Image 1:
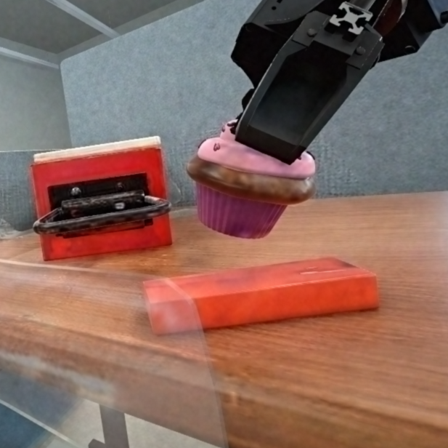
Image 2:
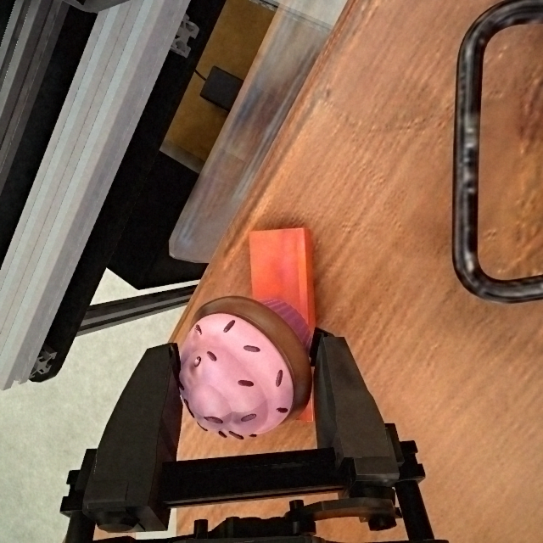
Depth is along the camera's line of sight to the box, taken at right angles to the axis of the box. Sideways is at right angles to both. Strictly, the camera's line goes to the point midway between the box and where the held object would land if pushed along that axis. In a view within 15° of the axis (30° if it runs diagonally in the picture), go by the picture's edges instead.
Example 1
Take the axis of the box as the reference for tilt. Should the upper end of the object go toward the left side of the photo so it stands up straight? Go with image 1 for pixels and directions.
Yes
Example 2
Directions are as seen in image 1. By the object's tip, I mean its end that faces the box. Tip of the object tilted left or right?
Left
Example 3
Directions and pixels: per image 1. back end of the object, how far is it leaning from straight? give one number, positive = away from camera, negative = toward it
-8°
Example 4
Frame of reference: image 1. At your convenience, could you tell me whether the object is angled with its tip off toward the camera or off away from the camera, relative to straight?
Away
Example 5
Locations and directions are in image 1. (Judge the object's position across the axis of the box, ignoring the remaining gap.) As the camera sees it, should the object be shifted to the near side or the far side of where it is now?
the near side
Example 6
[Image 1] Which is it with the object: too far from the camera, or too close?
Too far from the camera, 5.0 mm.
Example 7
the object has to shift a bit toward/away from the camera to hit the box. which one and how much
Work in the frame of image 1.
toward, 5.0 mm
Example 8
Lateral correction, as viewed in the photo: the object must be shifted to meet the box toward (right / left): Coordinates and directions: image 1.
Right
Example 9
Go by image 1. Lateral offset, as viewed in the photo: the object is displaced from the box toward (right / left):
Left
